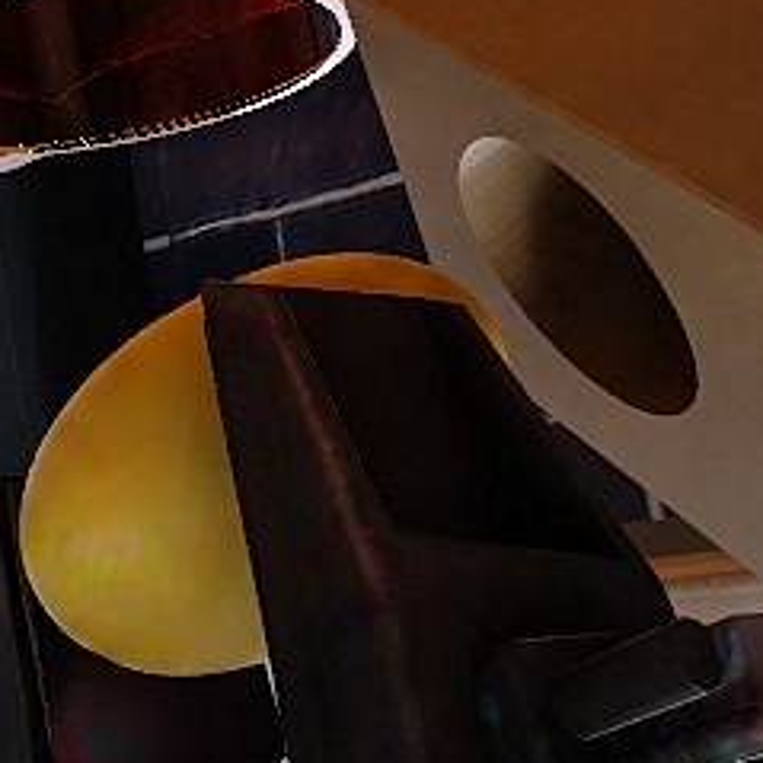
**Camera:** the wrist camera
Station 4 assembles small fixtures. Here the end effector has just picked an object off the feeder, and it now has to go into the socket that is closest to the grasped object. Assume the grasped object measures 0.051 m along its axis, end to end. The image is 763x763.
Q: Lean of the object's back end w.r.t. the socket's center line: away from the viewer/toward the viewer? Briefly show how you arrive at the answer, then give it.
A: If it were straight, the object would be seen about 72° from end-on
It's seen about 68° from end-on
Its back end leans 72 - 68 = 4° toward the viewer, so its leading end points away from the viewer
Answer: toward
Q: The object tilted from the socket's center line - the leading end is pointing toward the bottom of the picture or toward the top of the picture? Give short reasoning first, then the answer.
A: Leading end at (482, 319)
50 mm back along its center line: (53, 598)
If it were straight, that would be at (82, 639)
The difference has a component of 49.4 px toward the top of the picture
At about 10.87 px/mm, that's 49.4 / 10.87 = 4.5 mm
Its back end leans asin(4.5 / 50) = 5° that way, so its leading end points toward the bottom of the picture
Answer: down
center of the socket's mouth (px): (572, 280)
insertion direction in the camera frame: [0.77, -0.60, 0.23]
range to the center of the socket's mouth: 14.7 cm
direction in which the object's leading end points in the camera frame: [0.81, -0.51, 0.29]
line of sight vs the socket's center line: 68°
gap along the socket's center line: 10.1 mm
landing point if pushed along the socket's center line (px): (554, 261)
